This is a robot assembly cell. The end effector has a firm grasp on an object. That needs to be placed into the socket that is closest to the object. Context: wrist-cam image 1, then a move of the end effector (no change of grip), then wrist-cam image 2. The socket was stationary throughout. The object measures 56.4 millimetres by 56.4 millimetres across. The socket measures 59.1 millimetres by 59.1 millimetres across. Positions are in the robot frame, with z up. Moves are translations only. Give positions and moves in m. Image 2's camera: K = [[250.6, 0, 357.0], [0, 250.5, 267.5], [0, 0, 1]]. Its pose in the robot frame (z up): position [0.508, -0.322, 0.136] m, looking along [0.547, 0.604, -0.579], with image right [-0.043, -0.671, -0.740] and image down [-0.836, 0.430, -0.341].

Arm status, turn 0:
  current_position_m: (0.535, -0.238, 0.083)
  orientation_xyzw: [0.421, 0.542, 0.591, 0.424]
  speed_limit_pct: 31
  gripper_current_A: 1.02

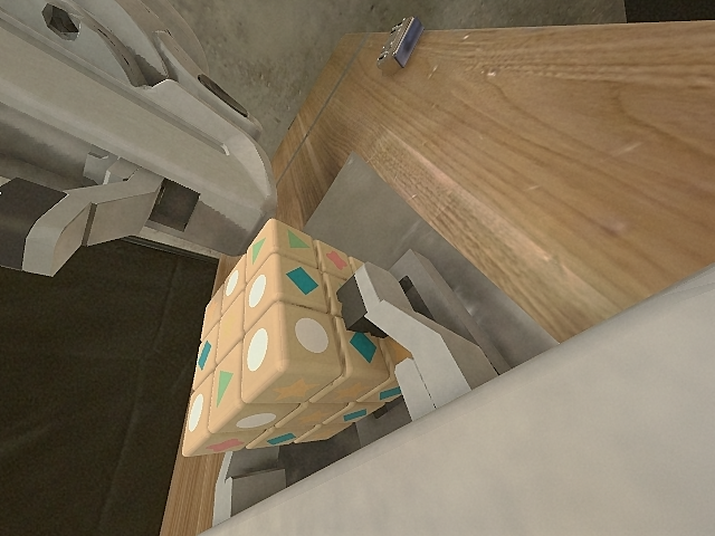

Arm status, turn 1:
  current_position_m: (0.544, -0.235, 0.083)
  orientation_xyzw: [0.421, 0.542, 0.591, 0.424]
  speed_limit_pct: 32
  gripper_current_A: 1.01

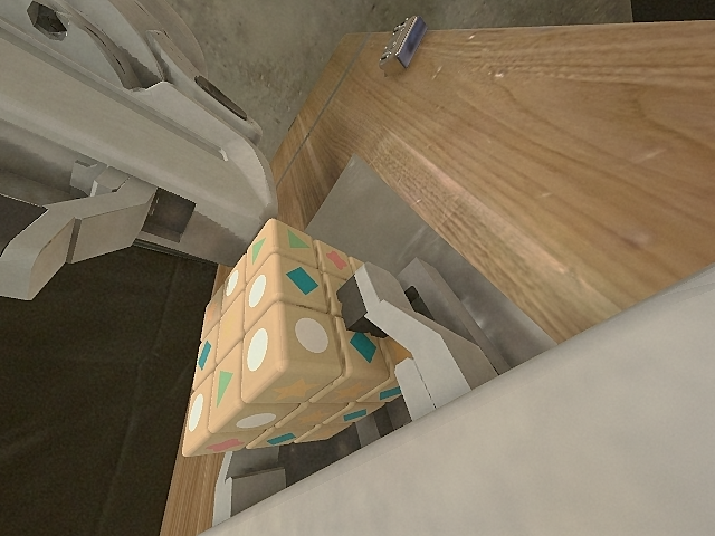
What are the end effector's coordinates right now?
(0.544, -0.235, 0.083)
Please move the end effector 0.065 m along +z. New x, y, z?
(0.544, -0.235, 0.148)
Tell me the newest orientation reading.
[0.421, 0.542, 0.591, 0.424]
